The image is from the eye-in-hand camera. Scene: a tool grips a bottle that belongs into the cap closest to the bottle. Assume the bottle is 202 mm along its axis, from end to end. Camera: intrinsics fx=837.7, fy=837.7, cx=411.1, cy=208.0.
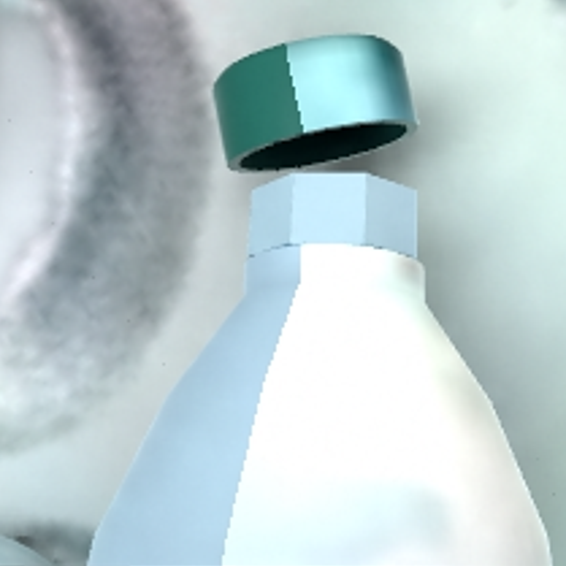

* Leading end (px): (337, 201)
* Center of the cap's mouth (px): (324, 148)
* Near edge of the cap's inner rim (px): (320, 131)
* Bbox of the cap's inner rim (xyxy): [239, 123, 407, 170]
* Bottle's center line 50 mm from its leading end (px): (326, 518)
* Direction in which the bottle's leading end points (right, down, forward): [0.00, -0.95, 0.32]
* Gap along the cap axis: 10 mm
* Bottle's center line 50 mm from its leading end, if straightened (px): (403, 499)
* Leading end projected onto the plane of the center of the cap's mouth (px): (324, 142)
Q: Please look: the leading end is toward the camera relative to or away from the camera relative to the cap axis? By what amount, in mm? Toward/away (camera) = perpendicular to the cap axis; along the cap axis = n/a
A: Can't tell exactly from this view: somewhere between 7 mm toward and 4 mm away. A closer look or another angle would help.
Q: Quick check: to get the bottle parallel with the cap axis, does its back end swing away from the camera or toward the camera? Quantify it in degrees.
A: Away, 13 degrees
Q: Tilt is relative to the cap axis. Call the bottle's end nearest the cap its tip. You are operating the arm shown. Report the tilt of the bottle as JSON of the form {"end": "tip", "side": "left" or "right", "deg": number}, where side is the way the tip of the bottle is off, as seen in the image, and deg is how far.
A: {"end": "tip", "side": "right", "deg": 14}
